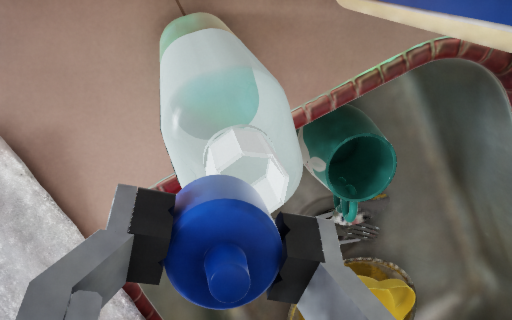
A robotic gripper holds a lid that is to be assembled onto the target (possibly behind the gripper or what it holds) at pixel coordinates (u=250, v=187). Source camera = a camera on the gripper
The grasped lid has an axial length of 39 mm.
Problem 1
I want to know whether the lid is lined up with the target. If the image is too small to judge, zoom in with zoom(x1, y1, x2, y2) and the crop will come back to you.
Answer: zoom(70, 40, 350, 320)
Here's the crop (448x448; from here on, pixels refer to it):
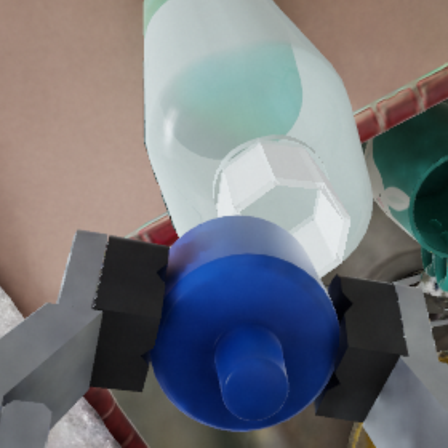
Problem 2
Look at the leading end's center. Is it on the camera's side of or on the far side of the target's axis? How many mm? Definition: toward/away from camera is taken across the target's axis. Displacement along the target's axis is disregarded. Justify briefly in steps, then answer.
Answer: Leading end at (236,291), target at (289,236)
Gap along the axis ≈ 5.5 mm
Pushed straight on, it lands at (232,277)
Its miss has a component of 23.0 px away from the camera
Scale that way ≈ 4.81 px/mm
Offset = 23.0 / 4.81 = 4.8 mm
Final answer: far side, 4.8 mm
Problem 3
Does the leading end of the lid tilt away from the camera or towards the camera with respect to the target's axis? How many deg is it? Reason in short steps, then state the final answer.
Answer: If it were straight, the lid would be seen about 30° from end-on
It's seen about 21° from end-on
Its tail end leans 30 - 21 = 9° towards the camera, so its leading end points away from the camera
Final answer: away, 9°
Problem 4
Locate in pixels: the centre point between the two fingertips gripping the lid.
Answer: (244,280)
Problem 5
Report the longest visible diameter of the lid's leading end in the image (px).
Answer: 163 px
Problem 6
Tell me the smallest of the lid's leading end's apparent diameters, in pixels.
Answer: 151 px
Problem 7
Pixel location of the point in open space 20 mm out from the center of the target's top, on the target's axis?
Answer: (310,288)
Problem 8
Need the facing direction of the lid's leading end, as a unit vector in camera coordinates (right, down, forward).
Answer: [-0.14, -0.23, 0.96]
